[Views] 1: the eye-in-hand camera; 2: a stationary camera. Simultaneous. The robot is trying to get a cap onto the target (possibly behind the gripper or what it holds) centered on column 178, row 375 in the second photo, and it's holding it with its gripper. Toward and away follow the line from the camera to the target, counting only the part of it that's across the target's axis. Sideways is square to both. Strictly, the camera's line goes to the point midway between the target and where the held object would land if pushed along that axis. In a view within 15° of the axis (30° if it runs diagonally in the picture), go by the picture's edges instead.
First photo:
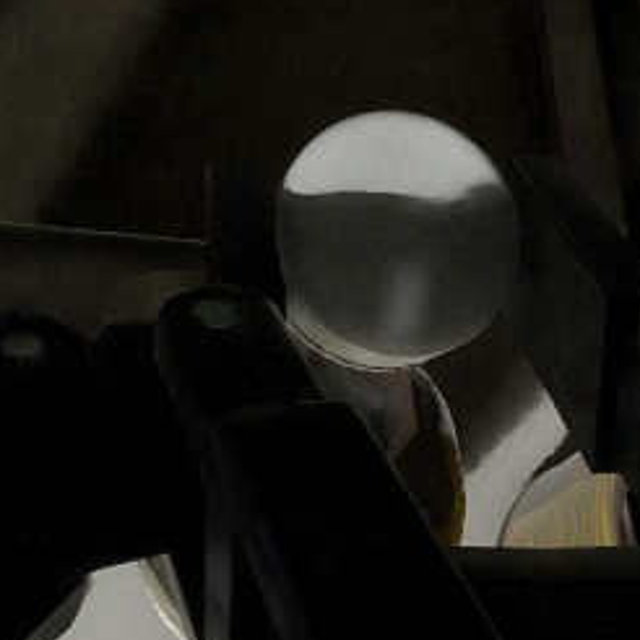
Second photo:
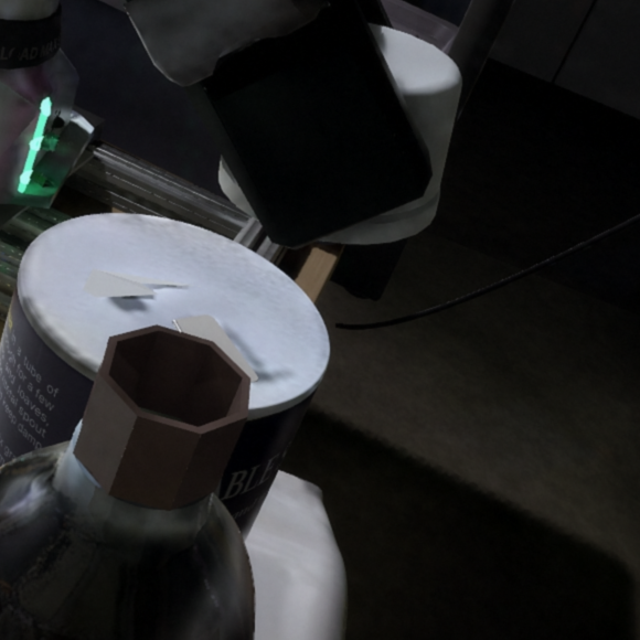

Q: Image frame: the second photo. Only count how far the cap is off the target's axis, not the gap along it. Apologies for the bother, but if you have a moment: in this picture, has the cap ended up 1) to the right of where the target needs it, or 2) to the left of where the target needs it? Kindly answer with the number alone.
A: 1

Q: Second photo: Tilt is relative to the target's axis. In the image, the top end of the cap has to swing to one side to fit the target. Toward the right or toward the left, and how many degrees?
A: Toward the right, 12°

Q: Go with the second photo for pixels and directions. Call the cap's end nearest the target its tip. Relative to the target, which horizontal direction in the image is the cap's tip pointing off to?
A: Right

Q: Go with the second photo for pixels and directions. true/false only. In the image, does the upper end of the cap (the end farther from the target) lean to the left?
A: true
